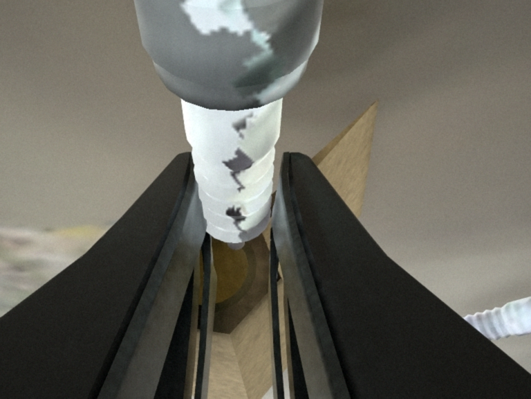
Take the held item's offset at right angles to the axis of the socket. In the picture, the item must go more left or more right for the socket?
More left
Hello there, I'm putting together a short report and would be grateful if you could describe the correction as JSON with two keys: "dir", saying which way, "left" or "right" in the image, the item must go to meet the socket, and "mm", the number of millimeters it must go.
{"dir": "left", "mm": 5.7}
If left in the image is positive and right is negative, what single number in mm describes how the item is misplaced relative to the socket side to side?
-5.7 mm
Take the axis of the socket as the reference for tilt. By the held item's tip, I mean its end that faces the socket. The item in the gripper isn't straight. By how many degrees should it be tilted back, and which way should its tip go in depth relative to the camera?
2°, tip toward the camera
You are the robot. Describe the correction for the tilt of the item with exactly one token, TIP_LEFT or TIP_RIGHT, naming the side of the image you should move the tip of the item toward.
TIP_RIGHT
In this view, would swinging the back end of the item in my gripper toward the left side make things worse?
No
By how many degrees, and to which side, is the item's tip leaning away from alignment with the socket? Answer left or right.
5 degrees, left
